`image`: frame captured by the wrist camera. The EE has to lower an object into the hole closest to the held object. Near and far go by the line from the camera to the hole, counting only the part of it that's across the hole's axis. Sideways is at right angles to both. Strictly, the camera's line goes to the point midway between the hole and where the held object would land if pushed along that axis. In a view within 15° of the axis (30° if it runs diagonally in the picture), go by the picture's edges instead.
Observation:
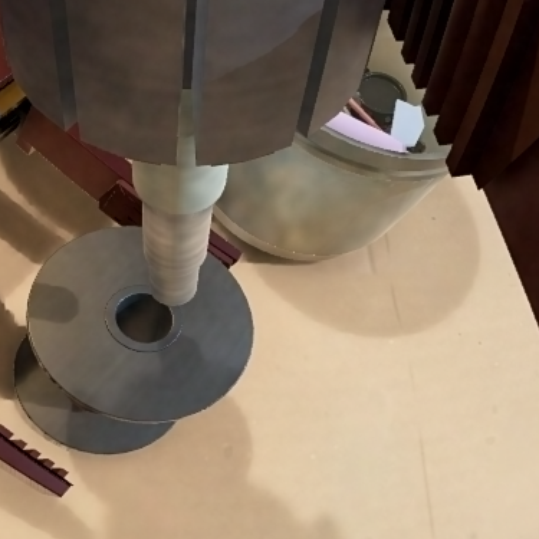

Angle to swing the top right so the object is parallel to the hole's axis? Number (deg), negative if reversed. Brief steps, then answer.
Bottom at [172, 287]
50 mm back along its center line: [180, 159]
If it were straight, that would be at [250, 166]
The difference has a component of 63.6 px left
At about 6.32 px/mm, that's 63.6 / 6.32 = 10.1 mm
Its top leans asin(10.1 / 50) = 12° that way, so its bottom points right
Final answer: +12
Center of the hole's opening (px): [144, 317]
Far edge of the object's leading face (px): [183, 270]
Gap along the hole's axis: 21.9 mm
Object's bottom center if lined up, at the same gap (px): [165, 285]
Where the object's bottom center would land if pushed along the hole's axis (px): [150, 320]
